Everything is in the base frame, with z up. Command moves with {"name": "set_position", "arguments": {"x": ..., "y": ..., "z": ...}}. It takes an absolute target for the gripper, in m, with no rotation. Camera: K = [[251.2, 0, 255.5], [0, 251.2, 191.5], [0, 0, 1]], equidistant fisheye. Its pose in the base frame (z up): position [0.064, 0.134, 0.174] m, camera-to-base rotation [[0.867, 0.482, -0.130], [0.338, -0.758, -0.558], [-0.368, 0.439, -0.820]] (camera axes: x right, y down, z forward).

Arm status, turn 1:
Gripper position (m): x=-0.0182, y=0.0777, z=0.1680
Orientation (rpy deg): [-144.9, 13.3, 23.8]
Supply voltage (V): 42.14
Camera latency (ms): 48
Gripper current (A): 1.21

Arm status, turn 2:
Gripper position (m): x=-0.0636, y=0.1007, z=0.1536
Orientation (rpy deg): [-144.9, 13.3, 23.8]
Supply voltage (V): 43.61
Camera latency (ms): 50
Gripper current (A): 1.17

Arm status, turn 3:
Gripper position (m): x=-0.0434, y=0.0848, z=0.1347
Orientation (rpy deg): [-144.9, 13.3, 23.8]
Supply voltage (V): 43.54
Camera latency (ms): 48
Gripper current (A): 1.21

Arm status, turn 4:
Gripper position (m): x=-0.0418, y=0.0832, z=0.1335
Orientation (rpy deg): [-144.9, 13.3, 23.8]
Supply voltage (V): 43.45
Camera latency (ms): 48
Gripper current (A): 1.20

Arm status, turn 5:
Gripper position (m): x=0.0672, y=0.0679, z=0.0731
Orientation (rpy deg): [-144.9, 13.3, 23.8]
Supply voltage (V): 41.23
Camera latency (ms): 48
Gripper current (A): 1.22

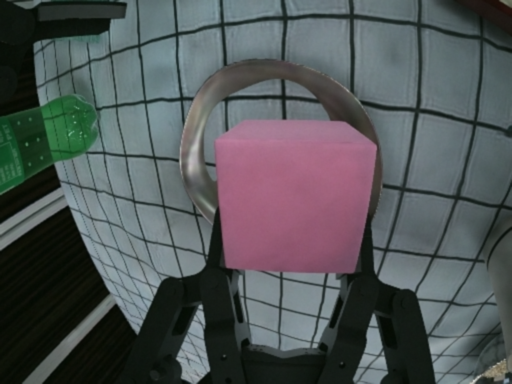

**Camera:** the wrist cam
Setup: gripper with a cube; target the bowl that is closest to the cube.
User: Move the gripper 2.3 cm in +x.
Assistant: {"name": "set_position", "arguments": {"x": 0.0902, "y": 0.0679, "z": 0.0731}}
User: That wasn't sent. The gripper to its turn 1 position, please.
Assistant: {"name": "set_position", "arguments": {"x": -0.0182, "y": 0.0777, "z": 0.1680}}
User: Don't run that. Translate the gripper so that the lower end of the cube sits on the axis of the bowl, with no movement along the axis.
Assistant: {"name": "set_position", "arguments": {"x": 0.0532, "y": 0.0484, "z": 0.0731}}
